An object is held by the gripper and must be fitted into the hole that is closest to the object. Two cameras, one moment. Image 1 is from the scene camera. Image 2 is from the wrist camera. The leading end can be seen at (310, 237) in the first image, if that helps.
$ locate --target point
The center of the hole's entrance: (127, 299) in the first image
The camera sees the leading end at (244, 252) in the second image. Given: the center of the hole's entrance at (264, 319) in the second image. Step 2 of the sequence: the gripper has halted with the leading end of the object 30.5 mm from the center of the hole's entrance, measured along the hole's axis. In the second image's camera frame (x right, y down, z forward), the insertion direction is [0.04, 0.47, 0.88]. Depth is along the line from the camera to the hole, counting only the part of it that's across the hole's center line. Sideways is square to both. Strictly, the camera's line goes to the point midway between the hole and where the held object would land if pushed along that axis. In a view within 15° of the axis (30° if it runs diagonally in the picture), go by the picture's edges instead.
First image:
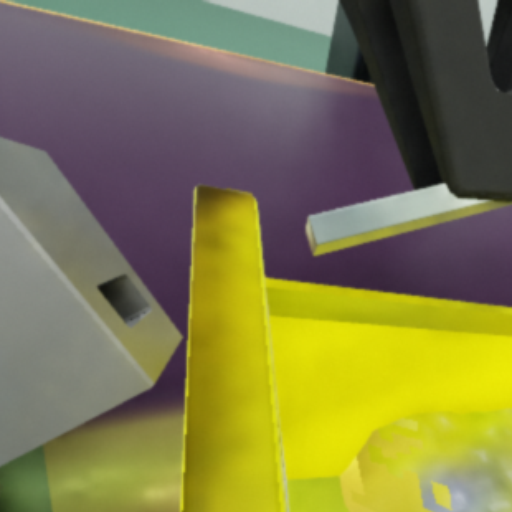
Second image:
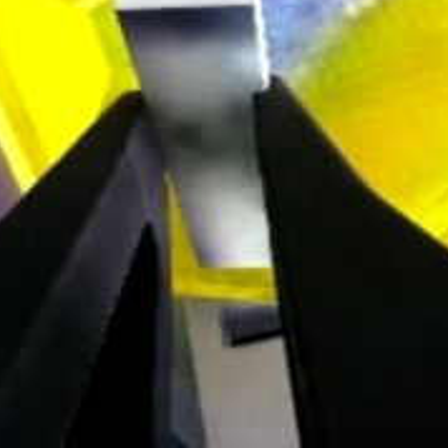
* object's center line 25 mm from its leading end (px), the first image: (443, 204)
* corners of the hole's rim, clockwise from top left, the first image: (95, 286), (125, 273), (152, 309), (130, 329)
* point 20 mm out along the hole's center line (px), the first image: (242, 242)
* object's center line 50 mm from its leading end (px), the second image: (194, 23)
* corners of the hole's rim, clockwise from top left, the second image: (217, 308), (303, 290), (312, 330), (224, 349)
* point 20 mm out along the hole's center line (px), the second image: (259, 295)
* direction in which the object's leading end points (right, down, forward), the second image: [0.08, 0.64, 0.77]
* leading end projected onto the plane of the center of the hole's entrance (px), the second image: (254, 296)
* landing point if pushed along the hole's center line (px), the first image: (146, 320)
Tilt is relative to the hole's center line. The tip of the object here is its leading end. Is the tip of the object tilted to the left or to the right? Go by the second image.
The tip is tilted to the right.
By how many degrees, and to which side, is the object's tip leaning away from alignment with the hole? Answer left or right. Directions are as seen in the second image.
2 degrees, right
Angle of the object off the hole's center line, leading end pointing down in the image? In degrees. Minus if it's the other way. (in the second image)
11
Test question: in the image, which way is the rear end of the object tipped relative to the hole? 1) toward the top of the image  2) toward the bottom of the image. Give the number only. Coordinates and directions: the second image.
1
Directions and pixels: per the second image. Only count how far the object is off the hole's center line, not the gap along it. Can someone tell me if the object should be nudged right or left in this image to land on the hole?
It should be nudged right.
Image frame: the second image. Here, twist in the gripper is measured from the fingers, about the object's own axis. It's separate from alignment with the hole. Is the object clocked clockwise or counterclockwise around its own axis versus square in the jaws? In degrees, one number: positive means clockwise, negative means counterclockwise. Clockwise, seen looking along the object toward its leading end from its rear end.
6
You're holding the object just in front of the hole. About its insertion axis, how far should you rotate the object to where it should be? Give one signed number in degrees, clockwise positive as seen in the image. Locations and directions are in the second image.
-12°
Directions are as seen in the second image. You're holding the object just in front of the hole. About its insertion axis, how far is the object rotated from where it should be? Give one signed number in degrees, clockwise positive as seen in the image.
+12°
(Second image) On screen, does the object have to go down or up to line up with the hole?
Down
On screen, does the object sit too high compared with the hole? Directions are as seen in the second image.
Yes
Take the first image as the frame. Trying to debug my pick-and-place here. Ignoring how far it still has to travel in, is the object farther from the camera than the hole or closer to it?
Farther
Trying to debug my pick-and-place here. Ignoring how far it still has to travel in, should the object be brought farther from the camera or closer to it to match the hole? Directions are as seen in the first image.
Closer
